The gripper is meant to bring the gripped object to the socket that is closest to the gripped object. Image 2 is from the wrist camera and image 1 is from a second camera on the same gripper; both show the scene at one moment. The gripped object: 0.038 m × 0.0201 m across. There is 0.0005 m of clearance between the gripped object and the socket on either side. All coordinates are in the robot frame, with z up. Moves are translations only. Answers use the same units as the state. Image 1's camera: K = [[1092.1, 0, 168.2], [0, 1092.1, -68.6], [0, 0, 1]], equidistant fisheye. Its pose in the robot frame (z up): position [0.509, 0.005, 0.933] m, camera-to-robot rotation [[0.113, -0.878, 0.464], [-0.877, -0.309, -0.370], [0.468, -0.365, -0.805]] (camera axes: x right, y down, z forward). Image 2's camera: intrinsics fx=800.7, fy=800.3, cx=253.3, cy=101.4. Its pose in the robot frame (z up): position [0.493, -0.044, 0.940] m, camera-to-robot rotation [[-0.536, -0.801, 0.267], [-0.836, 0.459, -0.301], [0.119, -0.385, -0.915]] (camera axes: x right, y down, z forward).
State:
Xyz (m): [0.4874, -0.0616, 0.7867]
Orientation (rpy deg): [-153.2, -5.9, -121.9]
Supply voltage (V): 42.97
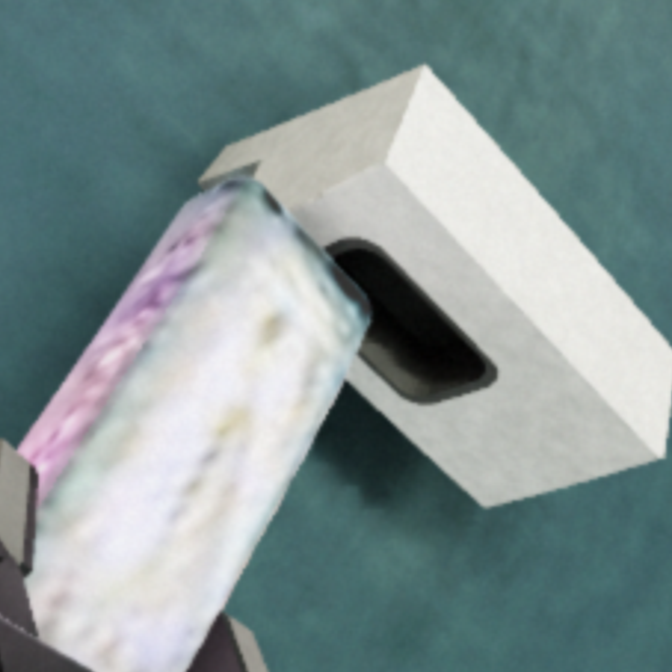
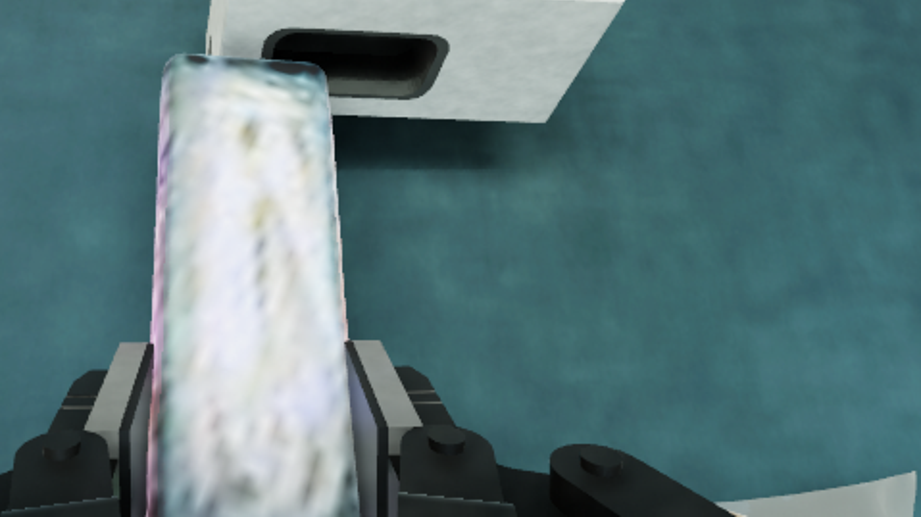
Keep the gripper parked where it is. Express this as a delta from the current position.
[0.0000, 0.0000, 0.0000]
